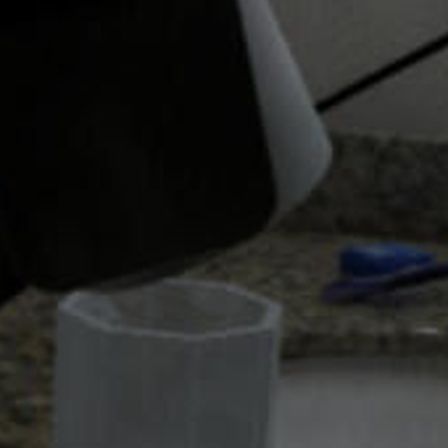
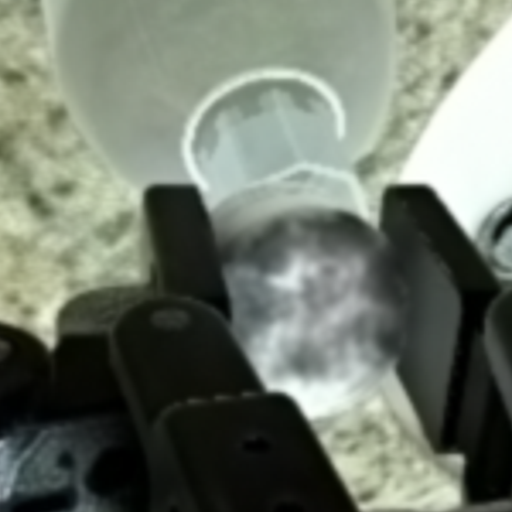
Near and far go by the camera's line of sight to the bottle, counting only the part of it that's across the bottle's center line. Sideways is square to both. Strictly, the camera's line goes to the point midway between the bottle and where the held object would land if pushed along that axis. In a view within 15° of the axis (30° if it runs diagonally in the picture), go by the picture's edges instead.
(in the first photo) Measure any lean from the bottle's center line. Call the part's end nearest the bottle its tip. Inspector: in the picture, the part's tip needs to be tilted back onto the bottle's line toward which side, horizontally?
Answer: Left

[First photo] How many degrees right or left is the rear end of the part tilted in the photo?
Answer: 27° left.

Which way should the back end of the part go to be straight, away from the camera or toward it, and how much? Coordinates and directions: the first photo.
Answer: Away from the camera, 11 degrees.

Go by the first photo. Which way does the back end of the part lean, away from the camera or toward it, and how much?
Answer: Toward the camera, 11 degrees.

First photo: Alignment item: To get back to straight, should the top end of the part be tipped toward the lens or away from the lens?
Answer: The top end should be tipped 11° away from the lens.

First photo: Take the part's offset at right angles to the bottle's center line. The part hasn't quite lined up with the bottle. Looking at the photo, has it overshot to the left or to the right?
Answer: It has overshot to the right.

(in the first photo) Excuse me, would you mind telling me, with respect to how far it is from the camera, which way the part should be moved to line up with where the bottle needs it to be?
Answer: Farther from the camera
